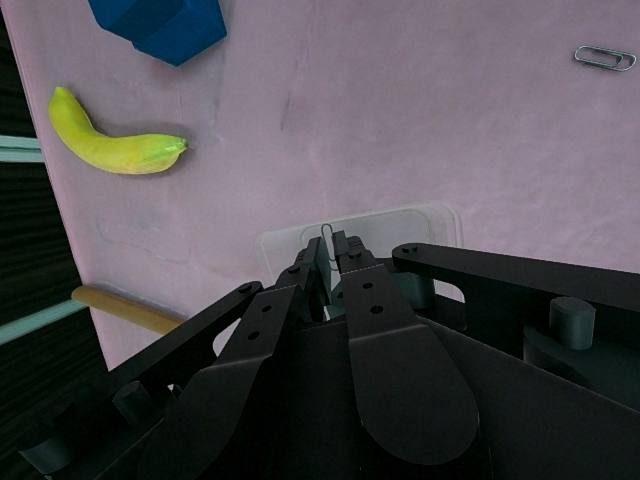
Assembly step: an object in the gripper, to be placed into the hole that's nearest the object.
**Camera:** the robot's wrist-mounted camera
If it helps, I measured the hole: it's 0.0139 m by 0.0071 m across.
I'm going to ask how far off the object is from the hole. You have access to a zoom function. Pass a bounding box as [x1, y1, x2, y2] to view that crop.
[290, 180, 420, 310]
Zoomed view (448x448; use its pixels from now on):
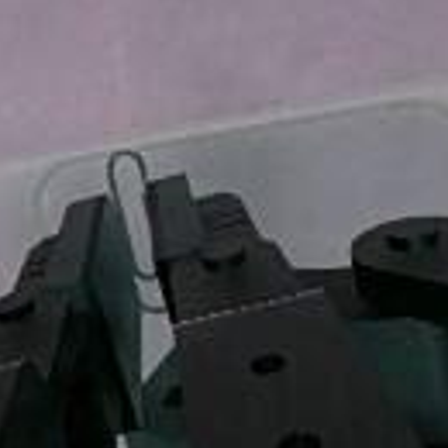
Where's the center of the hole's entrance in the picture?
[200, 392]
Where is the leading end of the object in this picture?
[160, 314]
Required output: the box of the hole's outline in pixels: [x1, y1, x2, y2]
[162, 378, 239, 406]
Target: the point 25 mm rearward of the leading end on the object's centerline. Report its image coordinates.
[123, 170]
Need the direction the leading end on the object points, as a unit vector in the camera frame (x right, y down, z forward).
[0.25, 0.97, -0.01]
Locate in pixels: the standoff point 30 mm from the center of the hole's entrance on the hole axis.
[146, 234]
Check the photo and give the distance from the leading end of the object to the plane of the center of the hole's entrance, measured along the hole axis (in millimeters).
16.5 mm
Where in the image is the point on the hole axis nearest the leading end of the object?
[171, 307]
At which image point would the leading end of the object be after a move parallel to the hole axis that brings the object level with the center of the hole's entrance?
[190, 400]
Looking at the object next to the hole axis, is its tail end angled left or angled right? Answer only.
Right
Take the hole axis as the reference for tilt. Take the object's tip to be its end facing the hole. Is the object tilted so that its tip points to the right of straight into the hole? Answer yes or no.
no
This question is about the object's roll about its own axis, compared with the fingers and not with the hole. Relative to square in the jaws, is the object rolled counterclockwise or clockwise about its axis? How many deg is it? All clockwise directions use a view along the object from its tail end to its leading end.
Hard to tell from this view: probably between 24 deg clockwise and 10 deg counterclockwise. I'd look again from closer, or from another side.
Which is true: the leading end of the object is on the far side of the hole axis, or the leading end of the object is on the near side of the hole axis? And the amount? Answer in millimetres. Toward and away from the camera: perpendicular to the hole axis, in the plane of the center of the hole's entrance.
Near side, 1.6 mm
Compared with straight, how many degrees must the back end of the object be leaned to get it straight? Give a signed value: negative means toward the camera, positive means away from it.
-12°
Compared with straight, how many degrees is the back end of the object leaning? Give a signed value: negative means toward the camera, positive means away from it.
+12°
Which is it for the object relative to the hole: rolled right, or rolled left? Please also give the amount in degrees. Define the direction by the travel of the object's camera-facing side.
Unclear from this view: somewhere between 13 deg left and 22 deg right. I'd look again from closer, or from another side.
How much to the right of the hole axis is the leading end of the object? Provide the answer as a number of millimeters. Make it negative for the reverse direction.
-2.1
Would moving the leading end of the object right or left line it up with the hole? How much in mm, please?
Right, 2.1 mm
